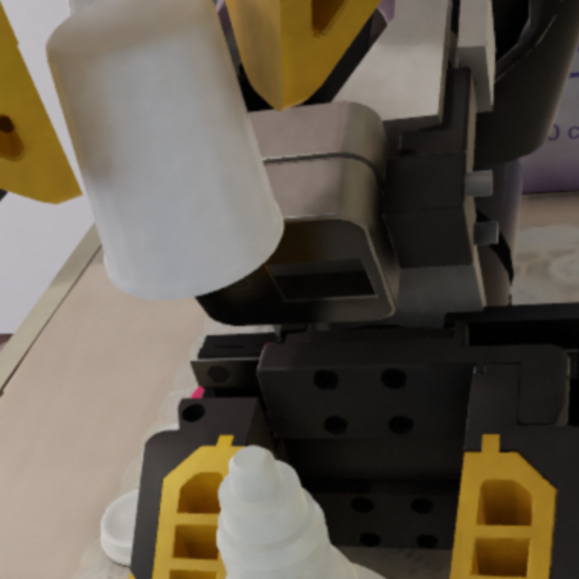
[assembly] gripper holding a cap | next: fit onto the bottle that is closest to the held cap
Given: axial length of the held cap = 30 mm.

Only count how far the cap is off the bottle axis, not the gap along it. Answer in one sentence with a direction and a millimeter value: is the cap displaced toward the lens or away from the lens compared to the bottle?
It is displaced 9.0 mm away from the lens.
